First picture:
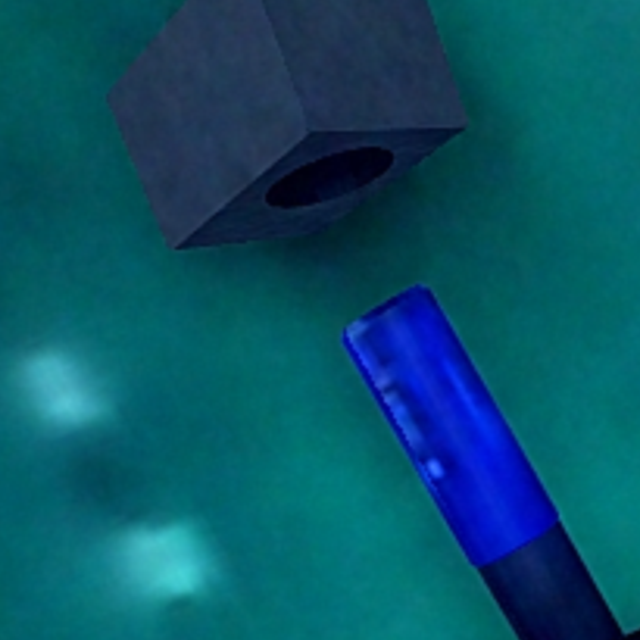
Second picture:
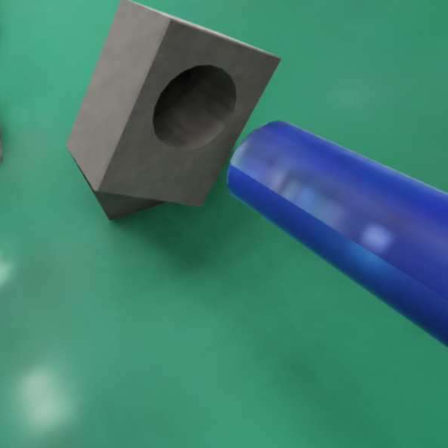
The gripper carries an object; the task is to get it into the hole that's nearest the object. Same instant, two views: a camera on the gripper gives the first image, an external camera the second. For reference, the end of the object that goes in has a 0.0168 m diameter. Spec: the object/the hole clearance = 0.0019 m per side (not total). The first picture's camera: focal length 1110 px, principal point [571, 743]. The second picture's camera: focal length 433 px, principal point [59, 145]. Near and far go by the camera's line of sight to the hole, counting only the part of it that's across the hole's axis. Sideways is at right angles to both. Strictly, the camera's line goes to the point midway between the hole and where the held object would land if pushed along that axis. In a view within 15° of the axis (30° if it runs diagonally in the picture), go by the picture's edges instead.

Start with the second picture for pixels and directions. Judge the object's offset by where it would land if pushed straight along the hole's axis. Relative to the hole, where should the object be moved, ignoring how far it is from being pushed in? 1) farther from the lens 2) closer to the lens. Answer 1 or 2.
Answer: 2

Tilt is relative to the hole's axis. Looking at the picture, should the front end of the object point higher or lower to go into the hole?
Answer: higher

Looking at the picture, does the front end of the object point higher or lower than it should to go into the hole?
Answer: lower

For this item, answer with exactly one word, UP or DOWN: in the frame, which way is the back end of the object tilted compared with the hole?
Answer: UP

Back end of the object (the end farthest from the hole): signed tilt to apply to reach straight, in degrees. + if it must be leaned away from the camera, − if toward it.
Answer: -10°

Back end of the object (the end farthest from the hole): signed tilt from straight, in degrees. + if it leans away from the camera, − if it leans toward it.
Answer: 10°

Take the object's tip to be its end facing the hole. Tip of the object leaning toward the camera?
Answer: Yes

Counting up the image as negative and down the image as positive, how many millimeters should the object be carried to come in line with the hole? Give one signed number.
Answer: -1 mm

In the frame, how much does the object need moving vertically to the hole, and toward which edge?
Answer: 1 mm, toward the top edge
